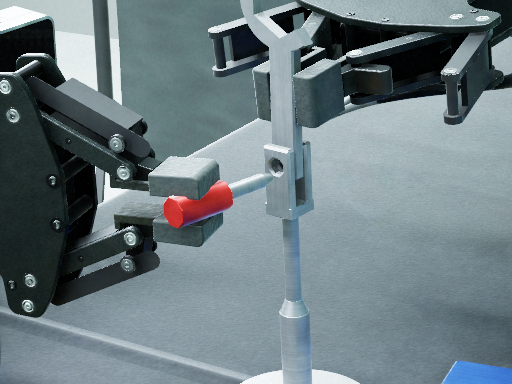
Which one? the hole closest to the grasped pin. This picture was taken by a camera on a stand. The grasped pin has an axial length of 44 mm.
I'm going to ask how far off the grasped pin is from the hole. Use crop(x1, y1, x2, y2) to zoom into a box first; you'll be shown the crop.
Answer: crop(190, 110, 320, 240)
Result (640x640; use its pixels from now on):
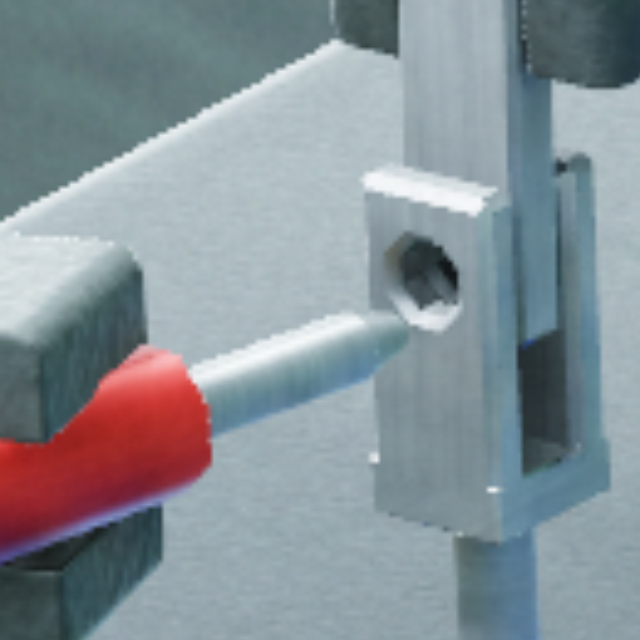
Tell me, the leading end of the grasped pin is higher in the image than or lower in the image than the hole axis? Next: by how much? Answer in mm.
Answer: Lower, 2.5 mm
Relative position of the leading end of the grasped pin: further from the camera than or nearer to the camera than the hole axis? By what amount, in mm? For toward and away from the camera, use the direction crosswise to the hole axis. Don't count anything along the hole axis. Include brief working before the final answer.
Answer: Leading end at (397, 331), hole at (424, 280)
Gap along the axis ≈ 8.6 mm
Pushed straight in, it lands at (477, 295)
Its miss has a component of 42.5 px nearer to the camera
Scale that way ≈ 9.96 px/mm
Offset = 42.5 / 9.96 = 4.3 mm
Answer: Nearer, 4.3 mm
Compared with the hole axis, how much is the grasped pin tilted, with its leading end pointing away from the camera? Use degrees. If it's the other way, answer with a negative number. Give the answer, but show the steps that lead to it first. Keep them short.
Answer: Leading end at (397, 331)
30 mm back along its center line: (72, 450)
If it were straight, that would be at (104, 464)
The difference has a component of 25.8 px further from the camera
At about 9.92 px/mm, that's 25.8 / 9.92 = 2.6 mm
Its back end leans asin(2.6 / 30) = 5° that way, so its leading end points nearer to the camera
Answer: -5
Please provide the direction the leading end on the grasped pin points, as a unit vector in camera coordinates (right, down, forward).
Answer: [0.73, -0.27, 0.62]
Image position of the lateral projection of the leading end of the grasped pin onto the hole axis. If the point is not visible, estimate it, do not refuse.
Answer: (344, 316)
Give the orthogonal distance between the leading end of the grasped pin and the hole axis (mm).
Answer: 4.9 mm
